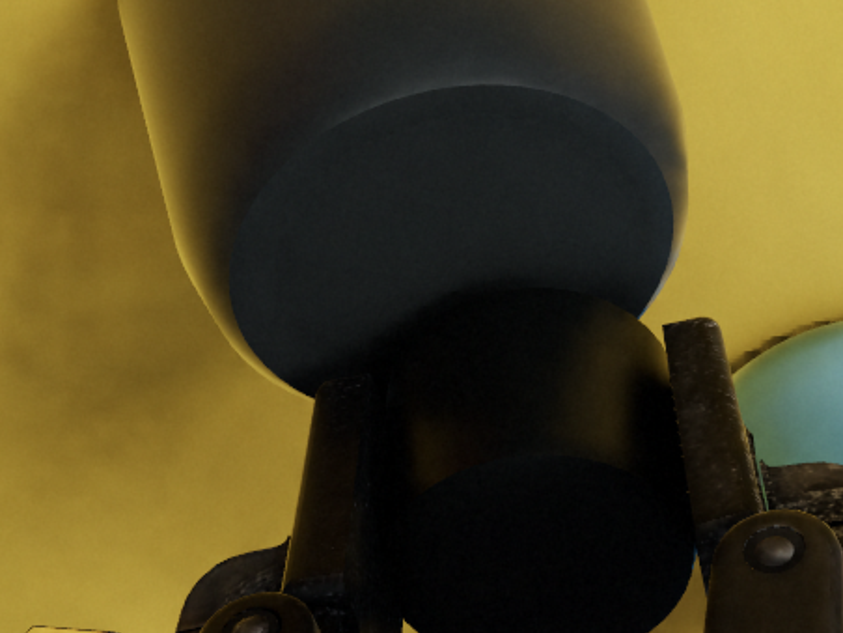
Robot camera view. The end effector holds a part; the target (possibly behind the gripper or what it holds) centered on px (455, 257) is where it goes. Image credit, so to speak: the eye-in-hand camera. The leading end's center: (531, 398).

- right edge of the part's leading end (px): (675, 374)
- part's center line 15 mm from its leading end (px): (537, 488)
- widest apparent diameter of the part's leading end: 288 px
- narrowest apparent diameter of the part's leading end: 211 px
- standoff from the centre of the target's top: 6.3 mm
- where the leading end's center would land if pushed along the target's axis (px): (521, 363)
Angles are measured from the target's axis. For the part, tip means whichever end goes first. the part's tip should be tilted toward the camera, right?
yes
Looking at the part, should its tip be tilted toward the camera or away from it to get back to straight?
toward
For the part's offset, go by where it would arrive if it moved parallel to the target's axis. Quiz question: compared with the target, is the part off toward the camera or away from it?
Away from it
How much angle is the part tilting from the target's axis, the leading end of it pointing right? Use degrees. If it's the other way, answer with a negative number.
9
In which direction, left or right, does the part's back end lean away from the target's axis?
left
